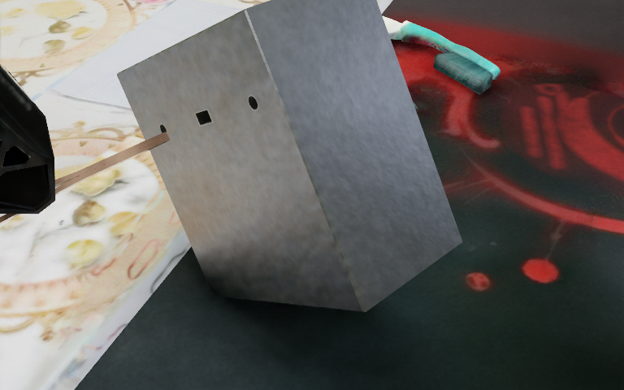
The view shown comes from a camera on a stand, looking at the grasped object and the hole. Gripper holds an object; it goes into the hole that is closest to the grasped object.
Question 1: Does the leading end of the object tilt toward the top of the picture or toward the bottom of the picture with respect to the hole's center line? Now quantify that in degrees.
up, 1°

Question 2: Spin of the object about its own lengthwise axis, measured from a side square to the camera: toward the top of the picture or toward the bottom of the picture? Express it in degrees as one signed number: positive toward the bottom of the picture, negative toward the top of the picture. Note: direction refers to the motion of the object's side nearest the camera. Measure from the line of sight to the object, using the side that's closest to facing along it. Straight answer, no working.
-4

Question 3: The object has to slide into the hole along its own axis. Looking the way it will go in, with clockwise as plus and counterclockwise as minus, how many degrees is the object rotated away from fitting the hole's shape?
-8°

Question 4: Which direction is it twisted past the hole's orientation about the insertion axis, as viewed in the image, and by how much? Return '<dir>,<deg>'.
counterclockwise,8

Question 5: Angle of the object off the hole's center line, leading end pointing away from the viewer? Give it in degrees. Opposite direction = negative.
-1
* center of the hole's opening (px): [203, 117]
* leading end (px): [166, 136]
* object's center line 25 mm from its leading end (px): [85, 173]
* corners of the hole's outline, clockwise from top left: [195, 113], [207, 110], [212, 121], [200, 125]
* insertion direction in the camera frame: [0.72, -0.41, 0.56]
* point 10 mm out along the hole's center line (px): [174, 130]
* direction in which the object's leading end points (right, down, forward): [0.73, -0.43, 0.54]
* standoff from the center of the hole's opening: 0.0131 m
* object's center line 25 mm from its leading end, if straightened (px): [85, 171]
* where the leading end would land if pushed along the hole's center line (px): [203, 120]
